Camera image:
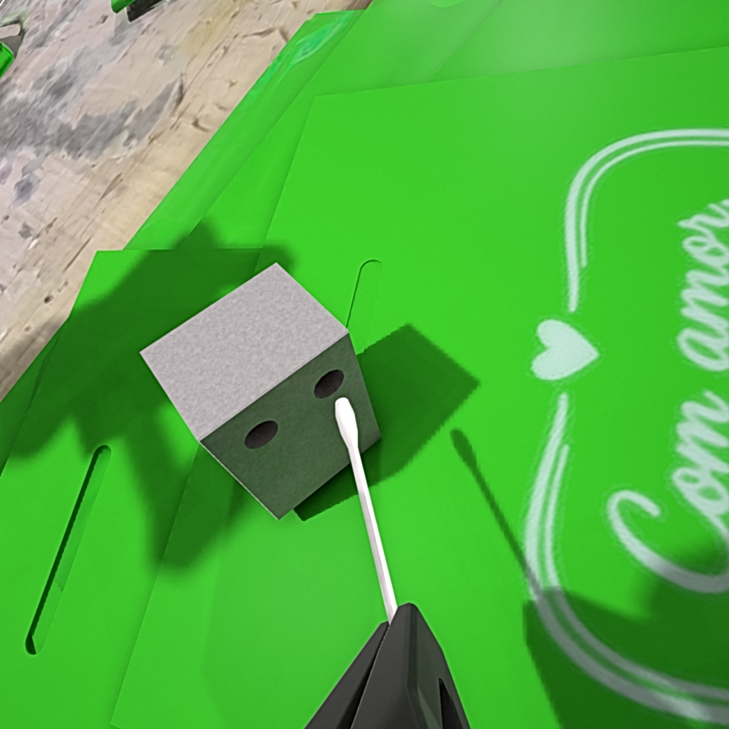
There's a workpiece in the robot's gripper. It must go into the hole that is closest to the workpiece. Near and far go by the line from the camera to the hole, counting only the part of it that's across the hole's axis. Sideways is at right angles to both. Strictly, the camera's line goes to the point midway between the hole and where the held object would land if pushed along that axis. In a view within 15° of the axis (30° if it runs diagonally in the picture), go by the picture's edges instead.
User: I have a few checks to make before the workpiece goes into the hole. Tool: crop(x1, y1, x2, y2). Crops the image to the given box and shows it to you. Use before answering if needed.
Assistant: crop(260, 320, 450, 510)
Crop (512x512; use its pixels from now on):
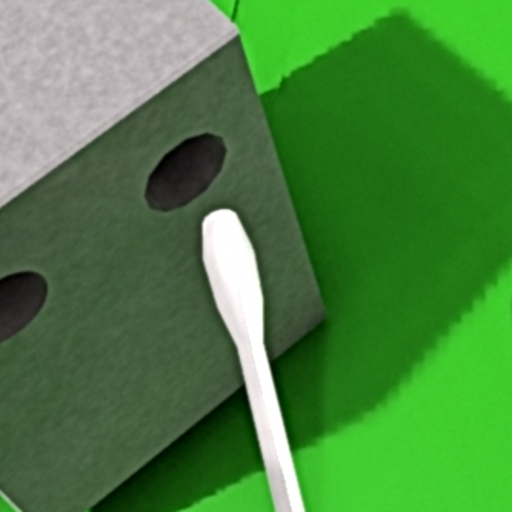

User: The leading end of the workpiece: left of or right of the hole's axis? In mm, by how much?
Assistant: 0.3 mm left

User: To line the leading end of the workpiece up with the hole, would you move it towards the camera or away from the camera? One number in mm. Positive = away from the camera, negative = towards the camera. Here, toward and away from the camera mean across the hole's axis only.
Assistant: 0.5

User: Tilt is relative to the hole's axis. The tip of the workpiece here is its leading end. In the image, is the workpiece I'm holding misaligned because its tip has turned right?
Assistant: Yes

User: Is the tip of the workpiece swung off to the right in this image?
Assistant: Yes.
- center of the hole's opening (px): (186, 173)
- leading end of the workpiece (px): (218, 210)
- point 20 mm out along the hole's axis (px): (307, 302)
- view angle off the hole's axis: 57 deg
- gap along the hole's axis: 6.2 mm
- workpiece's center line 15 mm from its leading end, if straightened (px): (311, 311)
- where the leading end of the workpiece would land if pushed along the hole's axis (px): (182, 172)
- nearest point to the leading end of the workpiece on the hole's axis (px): (221, 210)
